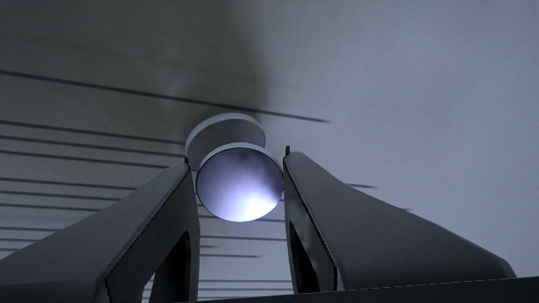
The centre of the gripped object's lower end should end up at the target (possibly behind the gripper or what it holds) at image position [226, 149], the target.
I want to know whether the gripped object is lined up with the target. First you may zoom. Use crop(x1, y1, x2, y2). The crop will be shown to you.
crop(140, 60, 300, 220)
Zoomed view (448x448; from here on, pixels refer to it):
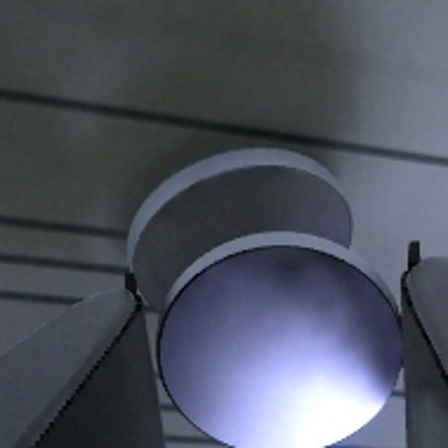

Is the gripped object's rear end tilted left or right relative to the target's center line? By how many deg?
left, 8.6 degrees

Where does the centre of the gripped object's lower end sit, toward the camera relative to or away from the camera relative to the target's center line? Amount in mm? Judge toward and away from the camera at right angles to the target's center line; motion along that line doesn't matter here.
toward, 2 mm

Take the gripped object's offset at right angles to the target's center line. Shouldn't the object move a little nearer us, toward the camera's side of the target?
No

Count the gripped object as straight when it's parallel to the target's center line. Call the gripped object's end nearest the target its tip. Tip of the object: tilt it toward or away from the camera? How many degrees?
Toward, 20.1°

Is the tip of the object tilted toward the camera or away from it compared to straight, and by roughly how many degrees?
Away from the camera, 20.1°

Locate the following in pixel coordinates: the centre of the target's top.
(244, 250)

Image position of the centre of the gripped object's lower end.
(279, 334)

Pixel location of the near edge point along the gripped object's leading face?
(252, 229)

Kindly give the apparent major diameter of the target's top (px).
227 px

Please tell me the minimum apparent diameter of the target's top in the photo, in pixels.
155 px

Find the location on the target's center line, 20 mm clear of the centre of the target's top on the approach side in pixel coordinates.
(302, 424)

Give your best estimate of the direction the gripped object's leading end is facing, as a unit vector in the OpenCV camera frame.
[-0.06, -0.47, 0.88]

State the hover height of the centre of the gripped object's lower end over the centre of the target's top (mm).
12 mm

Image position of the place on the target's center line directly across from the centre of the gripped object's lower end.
(278, 353)

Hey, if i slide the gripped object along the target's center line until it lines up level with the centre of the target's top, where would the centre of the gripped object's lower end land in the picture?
(245, 231)
